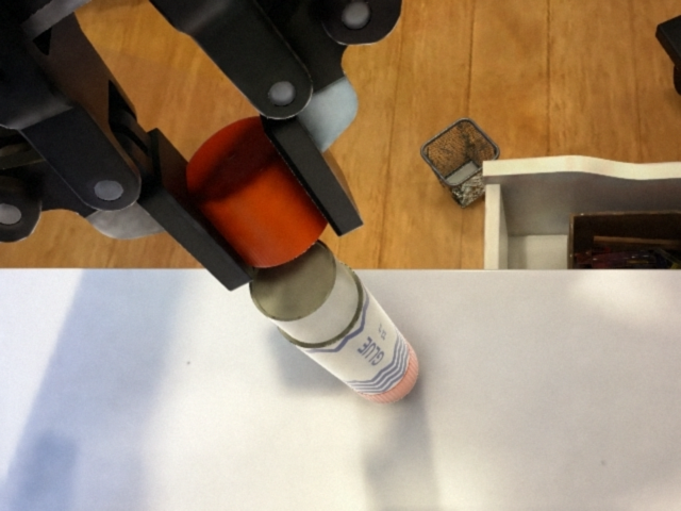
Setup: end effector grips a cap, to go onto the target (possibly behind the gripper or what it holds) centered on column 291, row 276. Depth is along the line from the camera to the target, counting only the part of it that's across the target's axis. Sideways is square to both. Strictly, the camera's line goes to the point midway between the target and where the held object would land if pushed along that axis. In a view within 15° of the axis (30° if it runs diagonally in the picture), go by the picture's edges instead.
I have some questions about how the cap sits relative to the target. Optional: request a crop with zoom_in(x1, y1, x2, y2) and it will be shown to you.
zoom_in(190, 20, 480, 310)
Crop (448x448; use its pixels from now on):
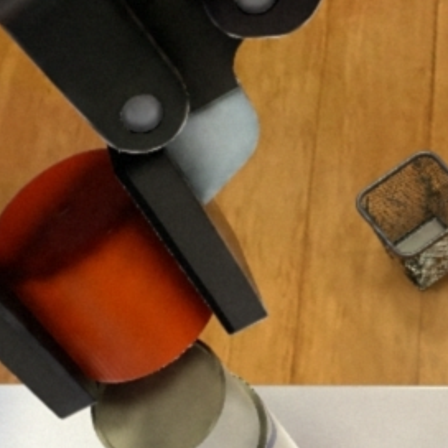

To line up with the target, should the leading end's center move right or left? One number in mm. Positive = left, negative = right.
+7

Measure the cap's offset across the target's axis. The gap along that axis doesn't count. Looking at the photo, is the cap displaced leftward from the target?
No

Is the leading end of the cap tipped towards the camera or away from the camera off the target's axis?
Towards

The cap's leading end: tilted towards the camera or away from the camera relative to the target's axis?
Towards

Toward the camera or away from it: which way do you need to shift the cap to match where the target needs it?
Toward

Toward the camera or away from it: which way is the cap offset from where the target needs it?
Away
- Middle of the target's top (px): [157, 396]
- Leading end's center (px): [143, 315]
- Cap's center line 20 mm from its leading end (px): [77, 229]
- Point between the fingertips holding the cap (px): [151, 327]
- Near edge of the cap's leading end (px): [183, 353]
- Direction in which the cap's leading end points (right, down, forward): [0.43, 0.60, 0.68]
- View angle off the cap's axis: 52°
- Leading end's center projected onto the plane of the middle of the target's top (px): [159, 332]
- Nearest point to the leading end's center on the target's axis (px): [141, 380]
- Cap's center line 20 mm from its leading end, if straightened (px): [91, 254]
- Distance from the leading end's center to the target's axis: 11 mm
